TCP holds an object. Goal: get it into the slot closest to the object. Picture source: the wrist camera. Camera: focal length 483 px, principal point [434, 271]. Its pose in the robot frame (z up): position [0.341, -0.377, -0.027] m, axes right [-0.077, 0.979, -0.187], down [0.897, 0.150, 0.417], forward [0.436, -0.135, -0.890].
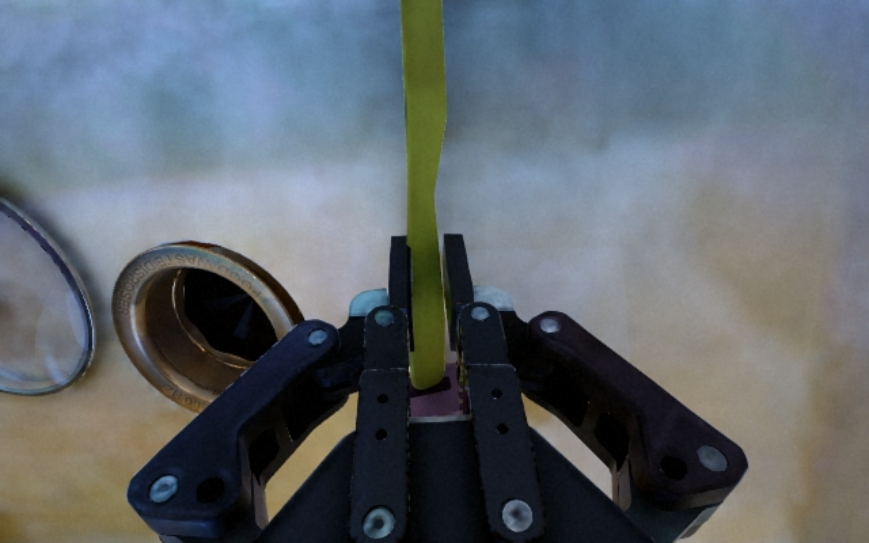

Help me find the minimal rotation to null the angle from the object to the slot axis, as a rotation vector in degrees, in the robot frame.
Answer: [-2, 20, 1]
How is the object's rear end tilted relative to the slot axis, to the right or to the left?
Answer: right
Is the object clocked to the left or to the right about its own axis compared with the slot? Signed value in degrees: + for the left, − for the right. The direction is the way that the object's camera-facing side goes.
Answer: -20
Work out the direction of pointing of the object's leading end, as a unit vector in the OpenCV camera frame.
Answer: [0.02, 0.90, 0.43]
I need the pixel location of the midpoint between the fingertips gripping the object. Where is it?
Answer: [426, 257]
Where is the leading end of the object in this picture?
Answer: [428, 386]
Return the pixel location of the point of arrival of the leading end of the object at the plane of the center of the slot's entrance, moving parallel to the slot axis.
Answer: [428, 387]
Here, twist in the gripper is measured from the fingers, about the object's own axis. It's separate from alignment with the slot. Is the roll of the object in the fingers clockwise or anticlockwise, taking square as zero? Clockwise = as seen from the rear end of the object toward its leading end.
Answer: anticlockwise
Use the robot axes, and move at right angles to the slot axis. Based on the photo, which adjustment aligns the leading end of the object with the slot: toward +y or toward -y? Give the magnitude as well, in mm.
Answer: -y, 0.3 mm
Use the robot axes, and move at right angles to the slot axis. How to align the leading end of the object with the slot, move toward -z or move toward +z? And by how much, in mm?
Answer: 0.0 mm
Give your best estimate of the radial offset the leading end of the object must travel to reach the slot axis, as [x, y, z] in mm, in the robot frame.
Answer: [0.0, -0.3, 0.0]
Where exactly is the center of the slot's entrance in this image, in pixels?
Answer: [427, 387]
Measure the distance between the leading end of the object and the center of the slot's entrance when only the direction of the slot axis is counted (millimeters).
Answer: 0.9 mm
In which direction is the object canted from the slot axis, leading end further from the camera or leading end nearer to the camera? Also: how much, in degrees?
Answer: nearer, 18°
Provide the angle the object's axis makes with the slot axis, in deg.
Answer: 20°
